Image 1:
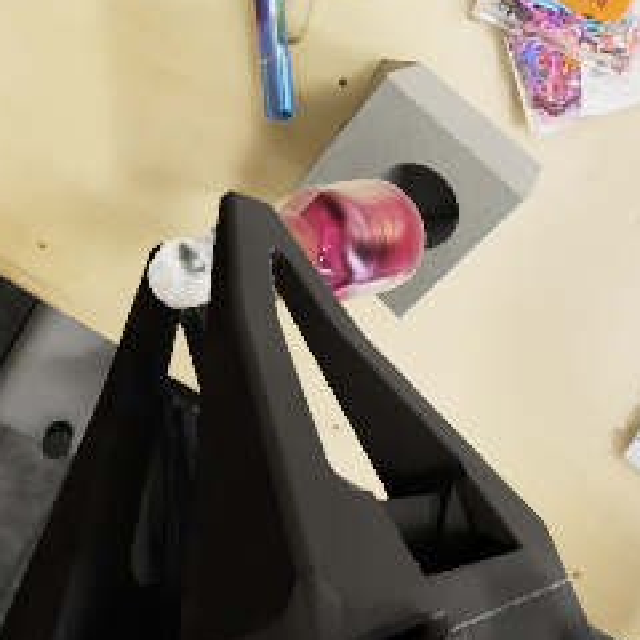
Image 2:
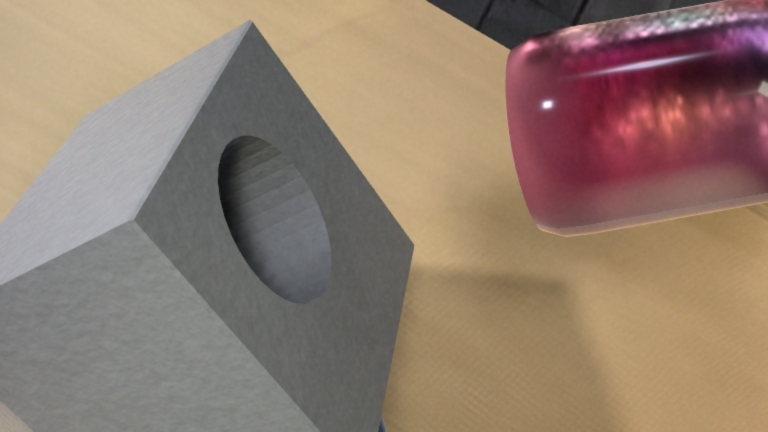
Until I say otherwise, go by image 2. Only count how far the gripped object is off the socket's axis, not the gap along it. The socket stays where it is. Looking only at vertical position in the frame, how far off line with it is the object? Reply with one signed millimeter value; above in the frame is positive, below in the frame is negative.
-5.7 mm
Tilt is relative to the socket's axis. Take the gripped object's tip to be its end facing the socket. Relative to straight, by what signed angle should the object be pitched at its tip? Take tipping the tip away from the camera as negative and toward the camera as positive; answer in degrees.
-4°
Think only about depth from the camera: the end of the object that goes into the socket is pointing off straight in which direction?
Toward the camera
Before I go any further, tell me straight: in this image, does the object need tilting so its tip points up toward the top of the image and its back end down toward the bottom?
No
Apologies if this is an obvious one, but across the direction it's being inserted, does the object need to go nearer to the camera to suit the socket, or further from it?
further
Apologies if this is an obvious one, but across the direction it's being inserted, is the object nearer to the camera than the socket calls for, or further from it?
nearer
